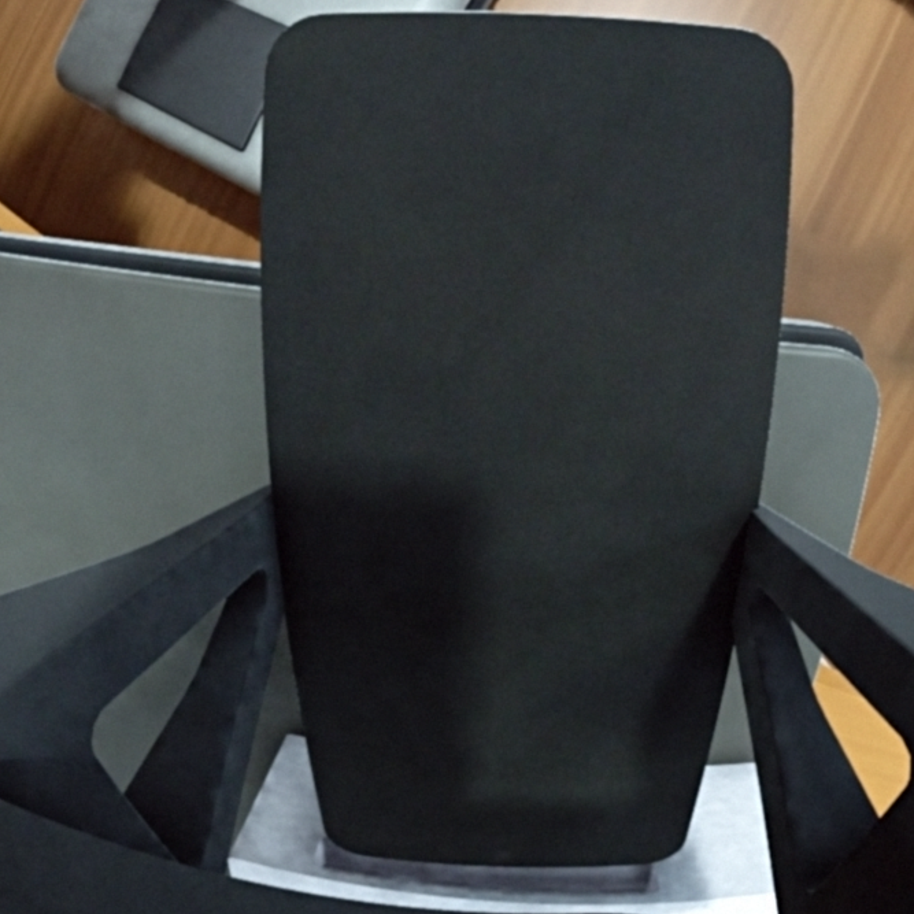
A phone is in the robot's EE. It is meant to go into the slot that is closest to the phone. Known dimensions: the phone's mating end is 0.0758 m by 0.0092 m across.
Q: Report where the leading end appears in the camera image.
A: (504, 853)
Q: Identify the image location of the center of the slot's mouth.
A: (486, 874)
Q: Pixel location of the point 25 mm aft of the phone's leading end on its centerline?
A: (506, 785)
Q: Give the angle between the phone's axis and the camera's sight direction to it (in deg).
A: 36°
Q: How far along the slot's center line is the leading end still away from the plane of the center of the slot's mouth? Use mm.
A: 8 mm
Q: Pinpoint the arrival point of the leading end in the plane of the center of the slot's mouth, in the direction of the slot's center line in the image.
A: (501, 874)
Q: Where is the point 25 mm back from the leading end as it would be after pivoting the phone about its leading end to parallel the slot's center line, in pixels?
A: (513, 778)
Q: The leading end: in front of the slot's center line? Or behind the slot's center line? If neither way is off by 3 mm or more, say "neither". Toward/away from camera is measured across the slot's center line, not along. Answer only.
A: neither
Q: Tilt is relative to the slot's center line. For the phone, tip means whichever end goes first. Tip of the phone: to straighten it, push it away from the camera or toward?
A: Toward
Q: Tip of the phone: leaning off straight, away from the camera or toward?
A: Away
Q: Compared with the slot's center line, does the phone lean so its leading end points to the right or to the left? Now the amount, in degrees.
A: right, 3°
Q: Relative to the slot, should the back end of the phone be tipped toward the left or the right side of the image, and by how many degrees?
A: Toward the right side, 3 degrees
